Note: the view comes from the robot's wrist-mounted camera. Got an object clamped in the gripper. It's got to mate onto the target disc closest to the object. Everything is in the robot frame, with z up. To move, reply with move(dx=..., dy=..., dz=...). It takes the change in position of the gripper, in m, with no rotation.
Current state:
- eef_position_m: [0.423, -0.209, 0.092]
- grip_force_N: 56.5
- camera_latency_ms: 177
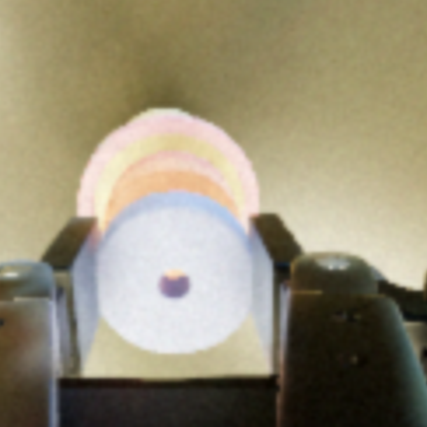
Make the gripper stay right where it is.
move(dx=0.000, dy=0.000, dz=0.000)
